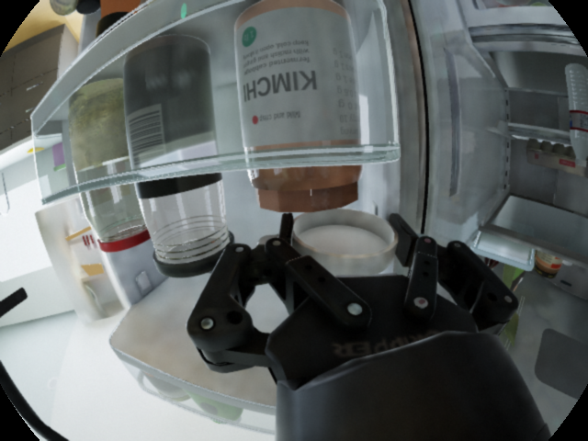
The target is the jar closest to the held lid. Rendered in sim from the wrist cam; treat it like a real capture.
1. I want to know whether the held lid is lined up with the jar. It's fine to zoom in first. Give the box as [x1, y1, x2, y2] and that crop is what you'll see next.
[210, 80, 500, 370]
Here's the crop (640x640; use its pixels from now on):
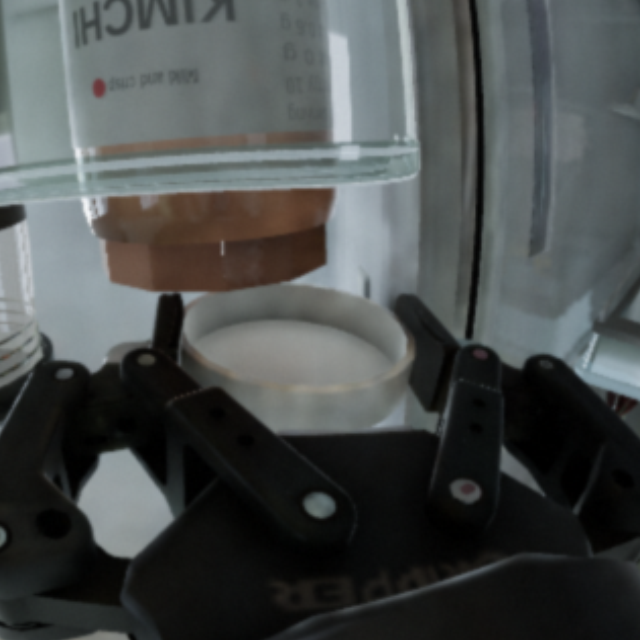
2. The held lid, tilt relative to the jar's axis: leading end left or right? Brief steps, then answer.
Leading end at (296, 325)
10 mm back along its center line: (293, 353)
If it were straight, that would be at (296, 354)
The difference has a component of 2.9 px left
At about 3.19 px/mm, that's 2.9 / 3.19 = 0.9 mm
Its tail end leans asin(0.9 / 10) = 5° that way, so its leading end points right
=> right
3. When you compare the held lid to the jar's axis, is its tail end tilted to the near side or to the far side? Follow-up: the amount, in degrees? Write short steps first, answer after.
Leading end at (296, 325)
10 mm back along its center line: (293, 353)
If it were straight, that would be at (296, 354)
The difference has a component of 1.0 px to the far side
At about 1.39 px/mm, that's 1.0 / 1.39 = 0.7 mm
Its tail end leans asin(0.7 / 10) = 4° that way, so its leading end points to the near side
=> far side, 4 degrees
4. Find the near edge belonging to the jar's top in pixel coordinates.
(206, 293)
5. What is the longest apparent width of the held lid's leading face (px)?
243 px
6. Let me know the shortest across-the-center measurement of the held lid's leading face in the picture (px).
109 px
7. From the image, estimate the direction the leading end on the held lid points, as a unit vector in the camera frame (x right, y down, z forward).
[0.00, -0.91, -0.41]
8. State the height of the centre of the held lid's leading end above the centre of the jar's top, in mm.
21.5 mm
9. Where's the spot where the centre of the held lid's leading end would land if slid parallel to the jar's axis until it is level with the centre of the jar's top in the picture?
(294, 256)
